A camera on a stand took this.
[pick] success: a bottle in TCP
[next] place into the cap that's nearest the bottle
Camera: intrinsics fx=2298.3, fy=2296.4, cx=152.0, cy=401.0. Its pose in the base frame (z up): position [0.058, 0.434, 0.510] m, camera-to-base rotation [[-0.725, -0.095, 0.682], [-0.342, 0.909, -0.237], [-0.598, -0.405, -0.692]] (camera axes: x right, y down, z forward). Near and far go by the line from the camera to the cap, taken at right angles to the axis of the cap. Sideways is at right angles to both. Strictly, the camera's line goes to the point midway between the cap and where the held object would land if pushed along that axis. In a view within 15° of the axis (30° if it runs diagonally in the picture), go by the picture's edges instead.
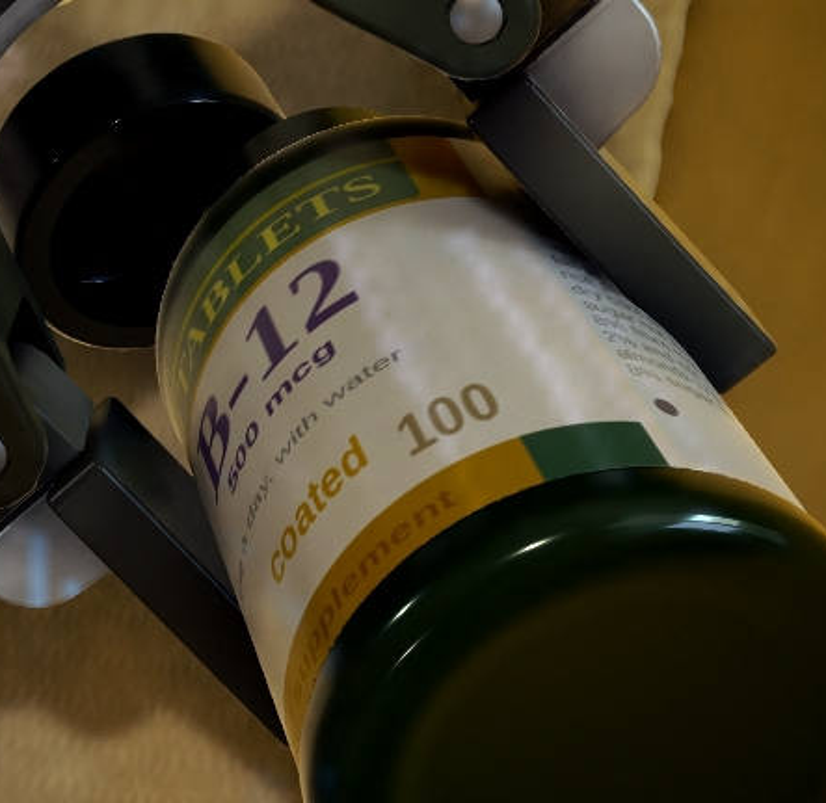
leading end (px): (326, 224)
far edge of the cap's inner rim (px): (217, 303)
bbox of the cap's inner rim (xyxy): [49, 126, 283, 327]
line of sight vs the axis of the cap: 44°
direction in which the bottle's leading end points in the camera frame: [-0.18, -0.52, 0.84]
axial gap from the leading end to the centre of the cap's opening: 13.1 mm
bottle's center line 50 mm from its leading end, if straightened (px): (516, 509)
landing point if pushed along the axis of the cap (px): (284, 161)
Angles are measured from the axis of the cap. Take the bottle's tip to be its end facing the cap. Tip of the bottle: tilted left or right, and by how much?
Right by 4°
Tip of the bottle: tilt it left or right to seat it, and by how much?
Left by 4°
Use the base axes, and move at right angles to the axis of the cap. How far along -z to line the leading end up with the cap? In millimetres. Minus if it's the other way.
-4.6
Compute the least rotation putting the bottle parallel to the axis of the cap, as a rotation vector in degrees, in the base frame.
[-9, -12, 0]
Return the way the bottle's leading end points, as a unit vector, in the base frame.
[0.75, -0.61, -0.26]
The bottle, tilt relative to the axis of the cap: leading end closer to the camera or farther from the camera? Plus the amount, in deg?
farther, 15°
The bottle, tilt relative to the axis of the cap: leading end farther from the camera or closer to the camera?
farther
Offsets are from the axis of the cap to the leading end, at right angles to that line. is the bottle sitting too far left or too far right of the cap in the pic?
too far right
